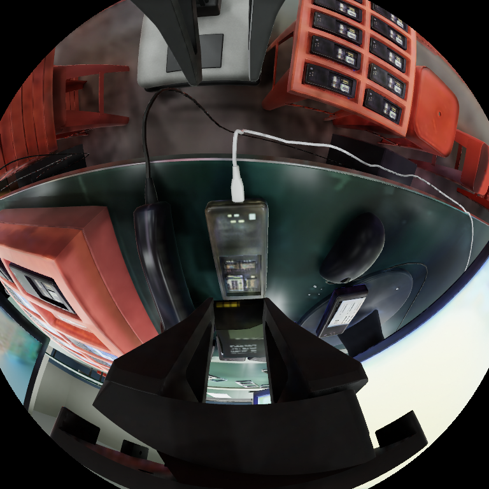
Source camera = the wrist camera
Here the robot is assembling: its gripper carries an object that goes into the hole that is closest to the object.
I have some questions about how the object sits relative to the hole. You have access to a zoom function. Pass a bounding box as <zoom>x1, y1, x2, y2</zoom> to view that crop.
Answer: <zoom>130, 190, 310, 370</zoom>
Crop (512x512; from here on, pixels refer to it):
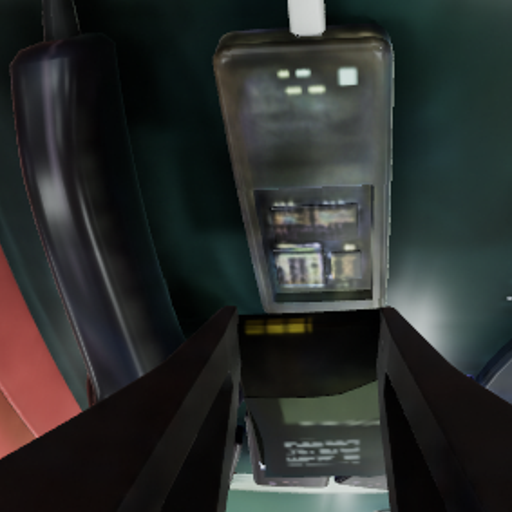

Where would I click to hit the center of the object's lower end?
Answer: (315, 390)

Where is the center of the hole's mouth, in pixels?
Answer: (318, 251)

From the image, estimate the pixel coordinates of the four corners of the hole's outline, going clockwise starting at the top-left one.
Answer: (251, 189), (374, 184), (373, 299), (273, 303)

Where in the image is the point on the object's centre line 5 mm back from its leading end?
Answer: (315, 405)

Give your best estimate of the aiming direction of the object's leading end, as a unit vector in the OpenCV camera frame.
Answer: [-0.01, -0.38, 0.92]

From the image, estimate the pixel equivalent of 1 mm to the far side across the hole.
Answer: 2.0

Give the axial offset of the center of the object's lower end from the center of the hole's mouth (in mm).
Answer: 57.2 mm

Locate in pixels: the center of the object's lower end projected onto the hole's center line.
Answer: (318, 407)

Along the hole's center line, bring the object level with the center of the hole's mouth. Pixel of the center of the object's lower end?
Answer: (316, 230)

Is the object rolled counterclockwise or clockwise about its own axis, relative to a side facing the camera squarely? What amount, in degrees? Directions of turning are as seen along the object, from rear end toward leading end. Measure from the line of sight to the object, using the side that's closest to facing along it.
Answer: counterclockwise, 5°

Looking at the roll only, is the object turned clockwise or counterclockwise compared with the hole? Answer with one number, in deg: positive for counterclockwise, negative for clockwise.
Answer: 0

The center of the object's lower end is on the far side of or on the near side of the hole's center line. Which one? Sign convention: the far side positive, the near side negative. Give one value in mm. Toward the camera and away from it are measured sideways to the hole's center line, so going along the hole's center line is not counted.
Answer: -9.7

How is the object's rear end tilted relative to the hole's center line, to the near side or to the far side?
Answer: near side

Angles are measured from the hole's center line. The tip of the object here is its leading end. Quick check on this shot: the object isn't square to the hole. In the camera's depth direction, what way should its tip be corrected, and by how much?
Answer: Toward the camera, 14°

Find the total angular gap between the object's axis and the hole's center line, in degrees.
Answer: 14°
